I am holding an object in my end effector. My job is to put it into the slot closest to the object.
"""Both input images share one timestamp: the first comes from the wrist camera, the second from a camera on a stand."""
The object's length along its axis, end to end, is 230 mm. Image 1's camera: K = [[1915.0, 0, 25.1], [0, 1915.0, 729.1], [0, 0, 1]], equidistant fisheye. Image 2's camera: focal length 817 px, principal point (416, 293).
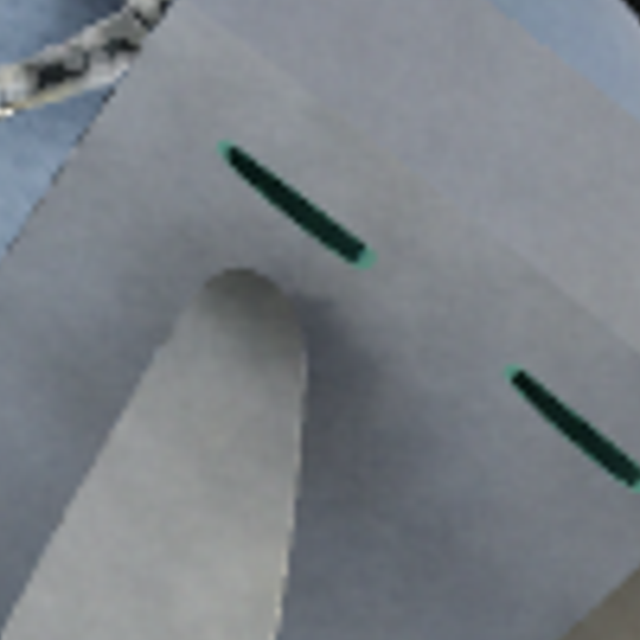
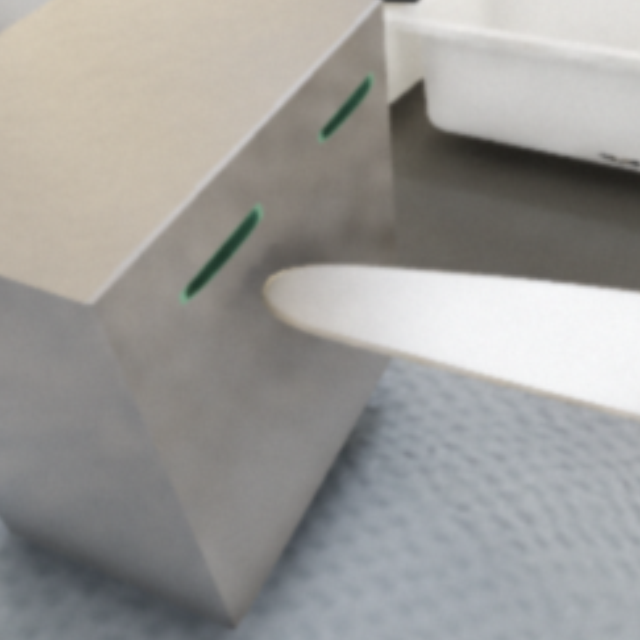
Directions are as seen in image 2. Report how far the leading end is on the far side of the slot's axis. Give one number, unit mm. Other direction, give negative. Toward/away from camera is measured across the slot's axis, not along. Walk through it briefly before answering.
Image 2: leading end at (263, 288), slot at (224, 254)
Image 1: leading end at (263, 278), slot at (293, 205)
Let g be the gap along the axis, d the offset away from image 2's camera, and s the offset downward in image 2
s ≈ 2.2 mm
In image 2 it looks 4.7 mm out along the axis: 0.86 g + 0.5 d - 0.01 s = 4.7
In image 1 it looks 1.5 mm across the axis (right is positive): 0.64 d - 0.77 s = 1.5
Solving: g = 2.6 mm, d = 5.0 mm
=> +5.0
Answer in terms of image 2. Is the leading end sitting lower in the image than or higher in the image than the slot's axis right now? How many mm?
2.2 mm lower
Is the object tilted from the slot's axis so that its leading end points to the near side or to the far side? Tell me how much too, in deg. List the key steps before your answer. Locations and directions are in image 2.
If it were straight, the object would be seen about 63° from end-on
It's seen about 73° from end-on
Its tail end leans 73 - 63 = 10° to the far side, so its leading end points to the near side
=> 10° to the near side
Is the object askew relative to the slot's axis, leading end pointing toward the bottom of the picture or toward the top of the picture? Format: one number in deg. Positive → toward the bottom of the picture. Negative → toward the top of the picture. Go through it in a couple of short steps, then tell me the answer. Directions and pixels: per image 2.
Leading end at (263, 288)
30 mm back along its center line: (554, 339)
If it were straight, that would be at (545, 373)
The difference has a component of 35.9 px toward the top of the picture
At about 10.51 px/mm, that's 35.9 / 10.51 = 3.4 mm
Its tail end leans asin(3.4 / 30) = 7° that way, so its leading end points toward the bottom of the picture
=> +7
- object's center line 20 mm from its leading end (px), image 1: (212, 444)
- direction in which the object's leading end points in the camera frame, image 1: [0.26, -0.73, 0.63]
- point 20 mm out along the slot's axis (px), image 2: (411, 309)
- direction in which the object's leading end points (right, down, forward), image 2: [-0.98, -0.17, 0.11]
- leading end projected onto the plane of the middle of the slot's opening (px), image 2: (241, 281)
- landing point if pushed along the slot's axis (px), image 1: (273, 264)
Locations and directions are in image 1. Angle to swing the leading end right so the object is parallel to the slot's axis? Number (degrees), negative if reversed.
+8
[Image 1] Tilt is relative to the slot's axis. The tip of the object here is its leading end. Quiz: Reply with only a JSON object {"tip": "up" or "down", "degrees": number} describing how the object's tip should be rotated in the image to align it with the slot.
{"tip": "down", "degrees": 9}
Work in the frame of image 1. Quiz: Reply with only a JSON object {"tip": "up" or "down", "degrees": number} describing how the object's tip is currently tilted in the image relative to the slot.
{"tip": "up", "degrees": 9}
